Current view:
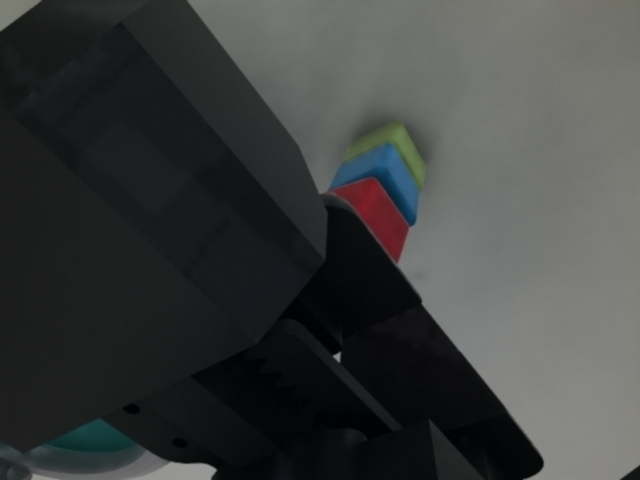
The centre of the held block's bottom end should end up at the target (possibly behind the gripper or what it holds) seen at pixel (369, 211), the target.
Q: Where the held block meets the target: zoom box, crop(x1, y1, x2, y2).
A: crop(290, 90, 470, 270)
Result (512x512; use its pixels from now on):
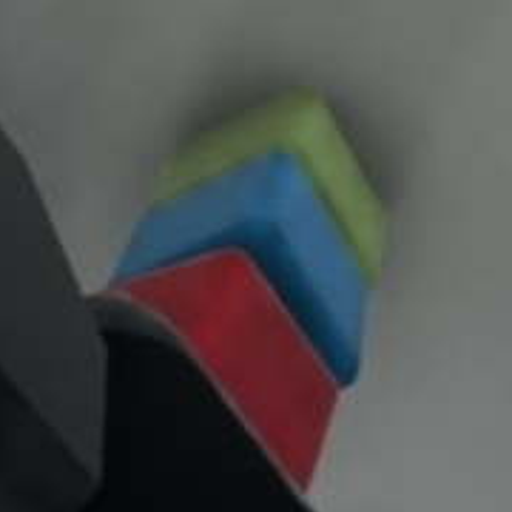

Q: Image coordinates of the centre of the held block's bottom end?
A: (207, 340)

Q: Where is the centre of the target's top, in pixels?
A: (226, 345)

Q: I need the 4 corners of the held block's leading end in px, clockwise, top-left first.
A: (70, 293), (243, 236), (348, 387), (176, 428)

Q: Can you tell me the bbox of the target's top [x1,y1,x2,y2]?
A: [95, 224, 359, 453]

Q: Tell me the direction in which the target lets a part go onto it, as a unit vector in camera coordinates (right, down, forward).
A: [0.22, -0.53, 0.82]

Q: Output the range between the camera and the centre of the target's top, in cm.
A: 18.8 cm

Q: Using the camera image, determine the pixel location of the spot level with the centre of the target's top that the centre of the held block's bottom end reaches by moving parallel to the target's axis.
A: (219, 304)

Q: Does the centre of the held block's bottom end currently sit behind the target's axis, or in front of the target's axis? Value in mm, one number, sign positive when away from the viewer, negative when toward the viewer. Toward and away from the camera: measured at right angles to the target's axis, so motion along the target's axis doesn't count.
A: -5.4

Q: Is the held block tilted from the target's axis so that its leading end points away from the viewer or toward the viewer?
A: toward

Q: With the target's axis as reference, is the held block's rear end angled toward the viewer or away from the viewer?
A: away

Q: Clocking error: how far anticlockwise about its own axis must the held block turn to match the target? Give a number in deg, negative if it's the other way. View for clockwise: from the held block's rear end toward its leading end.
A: 0

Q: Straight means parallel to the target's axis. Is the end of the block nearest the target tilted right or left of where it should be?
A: right

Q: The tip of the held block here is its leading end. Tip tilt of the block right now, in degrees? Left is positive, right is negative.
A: -4°

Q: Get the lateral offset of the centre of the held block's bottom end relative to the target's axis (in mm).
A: 5.9
